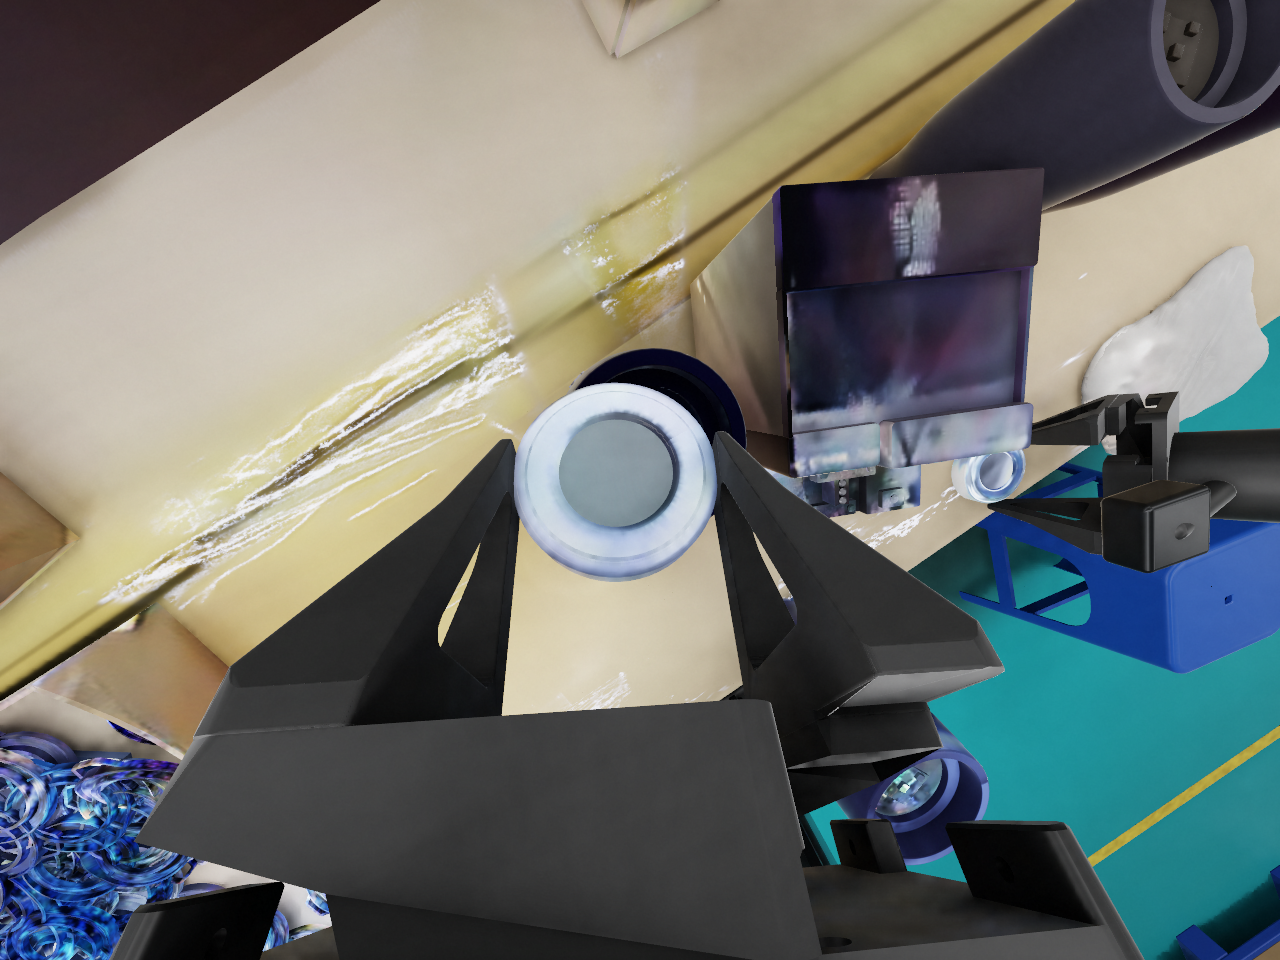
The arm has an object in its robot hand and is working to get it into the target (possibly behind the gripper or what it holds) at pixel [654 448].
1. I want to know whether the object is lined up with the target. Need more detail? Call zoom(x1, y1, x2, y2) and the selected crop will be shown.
zoom(450, 280, 830, 660)
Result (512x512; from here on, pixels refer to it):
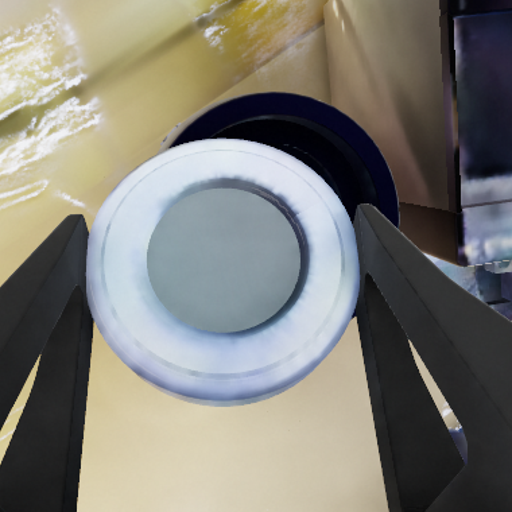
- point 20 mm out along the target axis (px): [289, 236]
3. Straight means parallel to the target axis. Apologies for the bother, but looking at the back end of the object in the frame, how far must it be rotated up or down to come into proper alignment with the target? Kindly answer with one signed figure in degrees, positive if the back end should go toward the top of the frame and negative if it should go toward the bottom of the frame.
-30°
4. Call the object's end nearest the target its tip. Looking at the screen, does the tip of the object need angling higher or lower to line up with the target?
Higher
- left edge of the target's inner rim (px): [166, 228]
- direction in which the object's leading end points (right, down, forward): [-0.05, 0.32, 0.95]
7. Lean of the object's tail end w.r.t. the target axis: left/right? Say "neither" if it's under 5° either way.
neither
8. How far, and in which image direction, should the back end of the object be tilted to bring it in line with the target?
4° to the right
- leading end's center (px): [224, 277]
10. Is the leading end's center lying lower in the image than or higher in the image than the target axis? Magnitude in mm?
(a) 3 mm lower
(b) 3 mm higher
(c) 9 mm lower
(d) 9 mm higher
c
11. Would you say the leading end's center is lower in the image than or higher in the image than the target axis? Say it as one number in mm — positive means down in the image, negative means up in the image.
9
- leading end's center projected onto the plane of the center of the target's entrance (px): [216, 258]
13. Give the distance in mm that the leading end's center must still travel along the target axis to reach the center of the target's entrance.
Unclear from nearly end-on: probably 13 to 30 mm. A look from the side would settle it.
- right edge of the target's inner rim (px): [380, 225]
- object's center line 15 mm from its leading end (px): [223, 256]
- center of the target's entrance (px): [276, 226]
